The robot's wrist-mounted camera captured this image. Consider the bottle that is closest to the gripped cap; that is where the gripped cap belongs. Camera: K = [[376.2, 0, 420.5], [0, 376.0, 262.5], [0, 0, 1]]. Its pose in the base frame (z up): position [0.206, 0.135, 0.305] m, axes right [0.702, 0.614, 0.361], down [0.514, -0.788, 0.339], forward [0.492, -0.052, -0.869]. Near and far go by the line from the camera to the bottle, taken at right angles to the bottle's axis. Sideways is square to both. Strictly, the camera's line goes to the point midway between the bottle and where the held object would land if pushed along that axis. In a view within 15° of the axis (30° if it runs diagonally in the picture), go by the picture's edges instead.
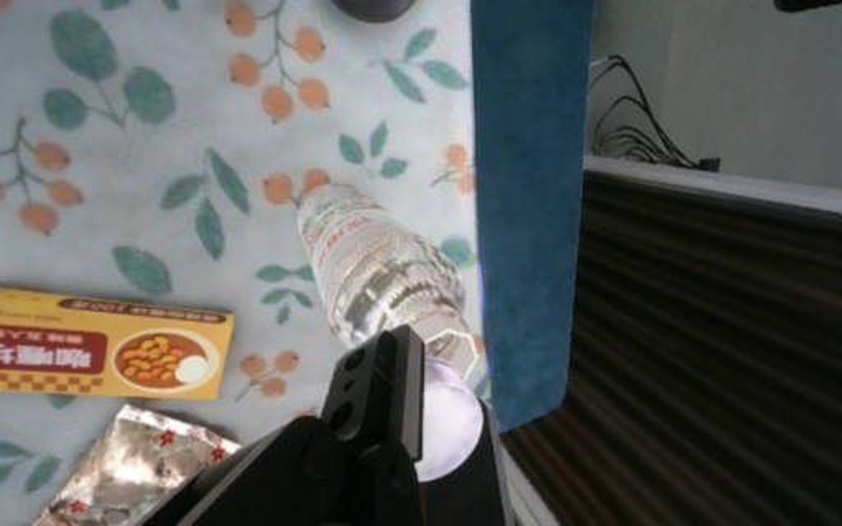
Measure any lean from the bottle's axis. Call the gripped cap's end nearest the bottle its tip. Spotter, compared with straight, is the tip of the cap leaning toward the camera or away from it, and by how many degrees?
Away from the camera, 6°

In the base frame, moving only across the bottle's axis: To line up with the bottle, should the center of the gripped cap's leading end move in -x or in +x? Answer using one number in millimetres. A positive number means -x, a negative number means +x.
-9.5

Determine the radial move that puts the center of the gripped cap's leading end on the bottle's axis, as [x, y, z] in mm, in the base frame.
[9.5, 11.2, 0.0]

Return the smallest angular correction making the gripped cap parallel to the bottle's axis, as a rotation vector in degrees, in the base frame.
[2, 6, 0]

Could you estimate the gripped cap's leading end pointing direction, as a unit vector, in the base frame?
[0.10, -0.04, -0.99]
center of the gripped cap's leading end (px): (416, 404)
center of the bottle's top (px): (444, 363)
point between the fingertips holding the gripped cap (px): (425, 398)
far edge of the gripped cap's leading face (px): (439, 438)
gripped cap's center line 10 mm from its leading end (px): (427, 426)
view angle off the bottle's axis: 43°
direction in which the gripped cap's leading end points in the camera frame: [-0.31, -0.26, 0.92]
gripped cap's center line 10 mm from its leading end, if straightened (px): (429, 428)
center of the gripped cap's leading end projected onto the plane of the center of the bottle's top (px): (402, 378)
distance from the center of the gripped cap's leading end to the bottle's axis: 14.7 mm
